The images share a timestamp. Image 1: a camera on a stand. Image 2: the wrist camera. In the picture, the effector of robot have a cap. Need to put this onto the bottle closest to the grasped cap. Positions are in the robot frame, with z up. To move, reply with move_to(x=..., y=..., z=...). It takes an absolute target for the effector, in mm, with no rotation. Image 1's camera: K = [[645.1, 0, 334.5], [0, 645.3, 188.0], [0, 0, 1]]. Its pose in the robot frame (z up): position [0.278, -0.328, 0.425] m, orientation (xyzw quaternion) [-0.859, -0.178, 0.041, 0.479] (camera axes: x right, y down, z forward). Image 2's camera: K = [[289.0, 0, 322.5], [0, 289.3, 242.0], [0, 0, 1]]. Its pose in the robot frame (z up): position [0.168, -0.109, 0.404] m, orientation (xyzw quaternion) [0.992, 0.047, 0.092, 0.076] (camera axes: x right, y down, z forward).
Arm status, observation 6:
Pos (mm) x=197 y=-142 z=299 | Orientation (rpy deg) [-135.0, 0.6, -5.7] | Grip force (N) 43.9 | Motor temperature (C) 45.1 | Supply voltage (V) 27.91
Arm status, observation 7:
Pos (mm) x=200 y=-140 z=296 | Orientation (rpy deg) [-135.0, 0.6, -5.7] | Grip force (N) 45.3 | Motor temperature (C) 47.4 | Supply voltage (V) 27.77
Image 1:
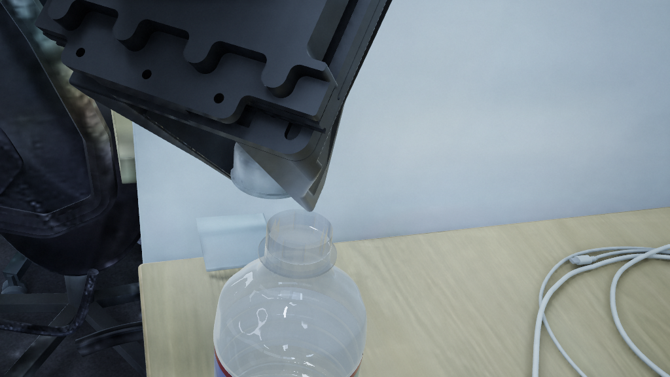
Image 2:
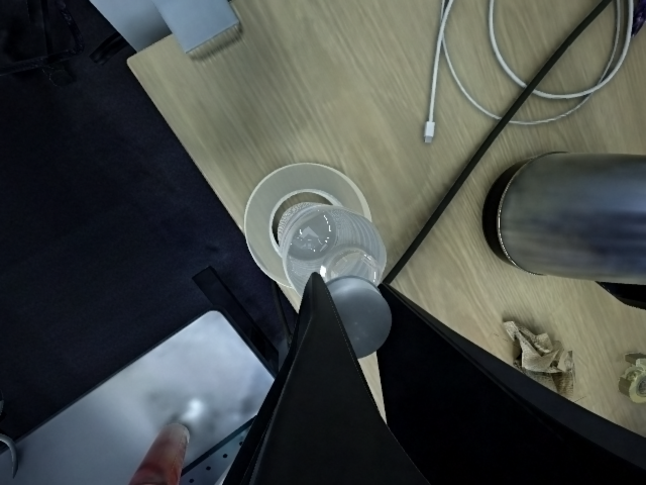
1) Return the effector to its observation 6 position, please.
move_to(x=197, y=-142, z=299)

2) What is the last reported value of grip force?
45.3 N

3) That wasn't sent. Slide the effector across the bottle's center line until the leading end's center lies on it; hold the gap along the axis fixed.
move_to(x=210, y=-134, z=296)

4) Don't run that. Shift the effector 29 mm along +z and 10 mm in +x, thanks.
move_to(x=210, y=-140, z=325)
